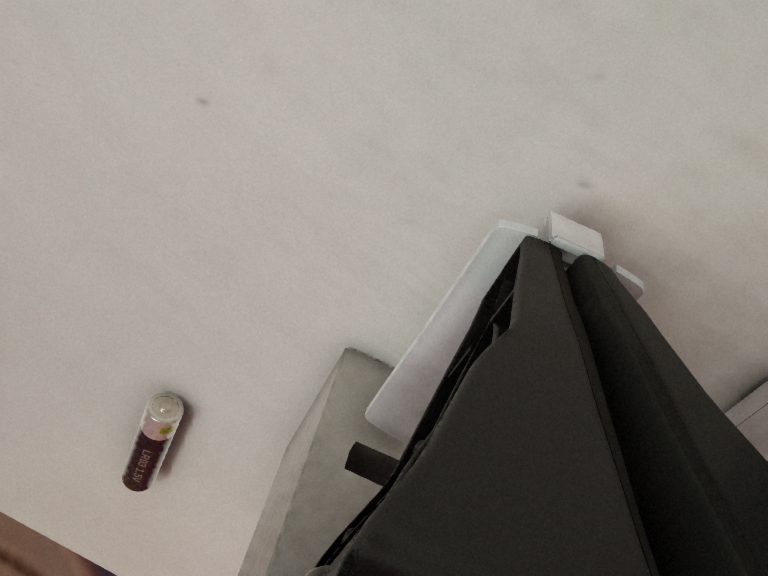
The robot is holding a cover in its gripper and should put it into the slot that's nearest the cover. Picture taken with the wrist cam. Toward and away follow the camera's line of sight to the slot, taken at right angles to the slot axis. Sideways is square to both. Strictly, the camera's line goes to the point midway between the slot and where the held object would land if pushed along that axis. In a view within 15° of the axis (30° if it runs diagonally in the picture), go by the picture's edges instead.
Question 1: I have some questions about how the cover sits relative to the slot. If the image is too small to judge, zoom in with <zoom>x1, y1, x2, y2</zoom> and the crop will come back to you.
<zoom>210, 100, 640, 530</zoom>
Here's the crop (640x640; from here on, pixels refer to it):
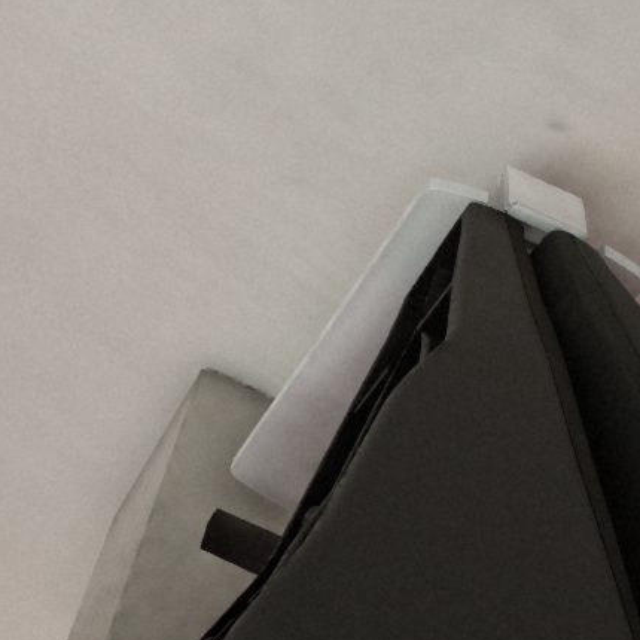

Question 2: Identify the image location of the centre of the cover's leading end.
(305, 509)

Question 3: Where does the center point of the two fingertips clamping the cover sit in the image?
(492, 269)

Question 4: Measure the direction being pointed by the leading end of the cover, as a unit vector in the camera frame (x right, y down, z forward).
[-0.36, 0.61, 0.71]

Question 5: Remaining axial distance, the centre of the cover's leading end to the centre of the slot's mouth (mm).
14 mm

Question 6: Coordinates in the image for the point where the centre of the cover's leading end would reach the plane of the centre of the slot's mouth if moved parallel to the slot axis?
(268, 555)

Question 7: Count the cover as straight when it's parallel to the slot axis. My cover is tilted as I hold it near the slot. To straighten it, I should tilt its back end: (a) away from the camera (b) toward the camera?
a

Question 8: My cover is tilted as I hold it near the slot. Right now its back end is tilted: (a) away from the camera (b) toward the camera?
b

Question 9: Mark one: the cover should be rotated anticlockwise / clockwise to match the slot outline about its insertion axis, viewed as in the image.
clockwise

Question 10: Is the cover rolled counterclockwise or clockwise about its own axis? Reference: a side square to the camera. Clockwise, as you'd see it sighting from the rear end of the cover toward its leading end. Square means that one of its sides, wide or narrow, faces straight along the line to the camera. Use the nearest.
Counterclockwise
